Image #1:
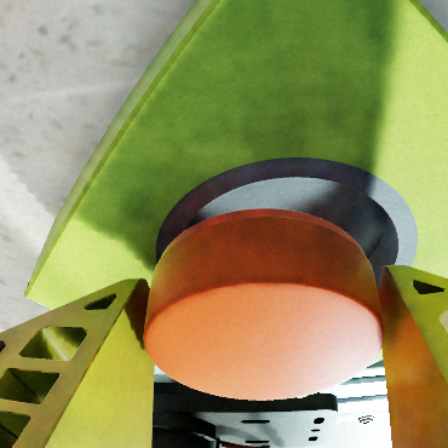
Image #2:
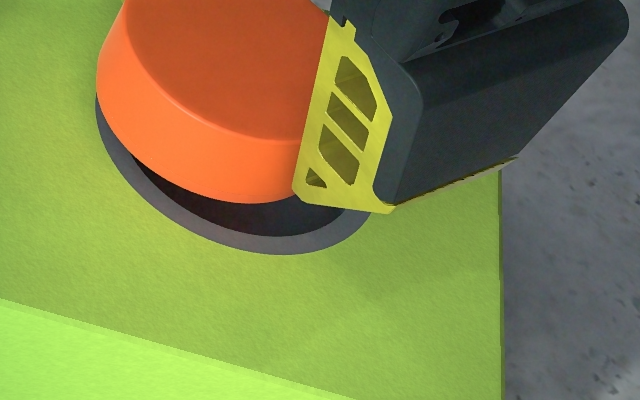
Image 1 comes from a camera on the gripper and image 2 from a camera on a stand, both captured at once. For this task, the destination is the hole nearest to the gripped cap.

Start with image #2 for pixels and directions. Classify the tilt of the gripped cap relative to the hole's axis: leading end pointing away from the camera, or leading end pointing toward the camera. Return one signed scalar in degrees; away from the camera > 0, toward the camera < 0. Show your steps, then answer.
If it were straight, the gripped cap would be seen about 48° from end-on
It's seen about 50° from end-on
Its tail end leans 50 - 48 = 2° away from the camera, so its leading end points toward the camera
Answer: -2
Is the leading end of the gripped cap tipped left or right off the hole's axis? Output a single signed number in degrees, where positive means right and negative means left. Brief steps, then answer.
Leading end at x=213, y=110
10 mm back along its center line: x=230, y=76
If it were straight, that would be at x=230, y=77
The difference has a component of 0.2 px right
At about 5.04 px/mm, that's 0.2 / 5.04 = 0.0 mm
Its tail end leans asin(0.0 / 10) = 0° that way
Answer: 0
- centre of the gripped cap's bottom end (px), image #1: x=263, y=287
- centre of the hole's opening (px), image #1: x=288, y=265
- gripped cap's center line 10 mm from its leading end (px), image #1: x=263, y=323
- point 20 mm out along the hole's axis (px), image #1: x=294, y=341
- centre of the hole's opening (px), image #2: x=240, y=137
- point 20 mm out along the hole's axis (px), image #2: x=274, y=70
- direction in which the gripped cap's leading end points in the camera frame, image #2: [-0.37, 0.65, 0.66]
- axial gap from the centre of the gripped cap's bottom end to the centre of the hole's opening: 3.0 mm
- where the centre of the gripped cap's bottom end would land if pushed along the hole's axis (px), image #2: x=208, y=120
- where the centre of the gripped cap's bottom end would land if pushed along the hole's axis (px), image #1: x=262, y=277
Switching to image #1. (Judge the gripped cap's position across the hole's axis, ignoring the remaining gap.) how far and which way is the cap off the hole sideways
6.2 mm left
